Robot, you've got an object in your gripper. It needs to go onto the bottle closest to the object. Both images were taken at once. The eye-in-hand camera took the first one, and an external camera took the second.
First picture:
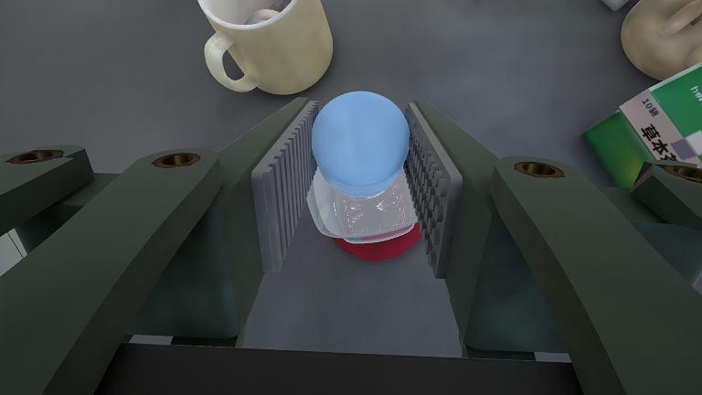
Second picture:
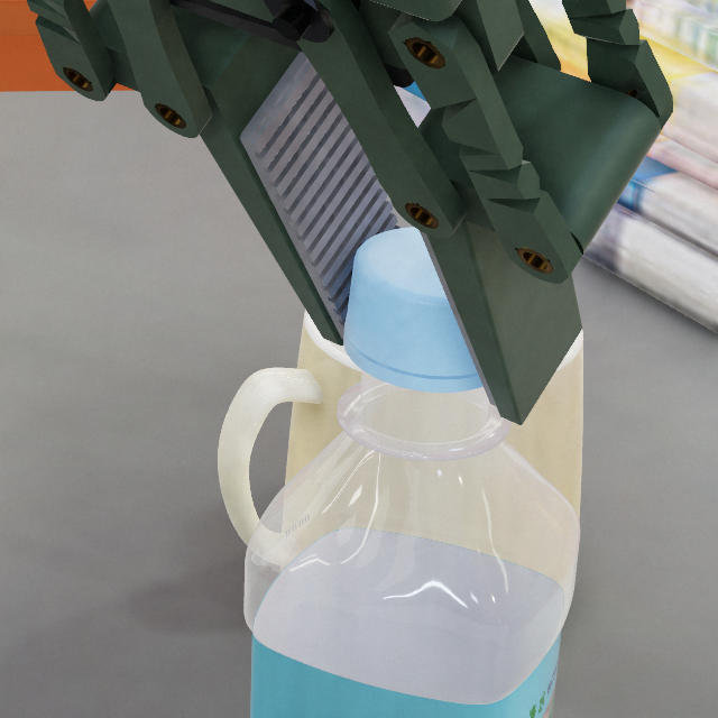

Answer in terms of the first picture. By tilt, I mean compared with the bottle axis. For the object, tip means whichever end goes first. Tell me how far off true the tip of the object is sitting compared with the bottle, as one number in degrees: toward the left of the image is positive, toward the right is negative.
4°
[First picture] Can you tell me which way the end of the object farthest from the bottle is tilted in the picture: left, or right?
Right
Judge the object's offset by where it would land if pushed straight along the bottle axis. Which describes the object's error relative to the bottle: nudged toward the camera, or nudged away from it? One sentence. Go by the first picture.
It's nudged toward the camera.
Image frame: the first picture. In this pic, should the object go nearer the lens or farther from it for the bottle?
Farther
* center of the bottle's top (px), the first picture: (361,159)
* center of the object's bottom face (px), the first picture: (360,154)
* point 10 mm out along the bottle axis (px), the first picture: (359,152)
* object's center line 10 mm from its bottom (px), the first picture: (360,145)
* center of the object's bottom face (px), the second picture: (426,350)
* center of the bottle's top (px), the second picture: (424,410)
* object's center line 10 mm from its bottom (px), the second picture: (432,303)
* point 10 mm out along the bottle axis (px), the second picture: (427,364)
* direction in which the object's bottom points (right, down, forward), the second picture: [-0.10, 0.86, 0.49]
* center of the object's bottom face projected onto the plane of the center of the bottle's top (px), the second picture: (422,415)
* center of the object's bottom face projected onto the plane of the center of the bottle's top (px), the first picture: (362,164)
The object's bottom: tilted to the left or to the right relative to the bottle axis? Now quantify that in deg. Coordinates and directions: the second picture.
left, 4°
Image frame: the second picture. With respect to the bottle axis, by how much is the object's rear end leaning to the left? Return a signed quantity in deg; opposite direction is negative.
-4
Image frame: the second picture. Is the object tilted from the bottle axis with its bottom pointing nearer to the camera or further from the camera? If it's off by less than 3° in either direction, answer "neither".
neither
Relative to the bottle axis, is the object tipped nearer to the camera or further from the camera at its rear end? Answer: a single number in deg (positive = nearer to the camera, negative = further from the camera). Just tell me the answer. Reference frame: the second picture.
2
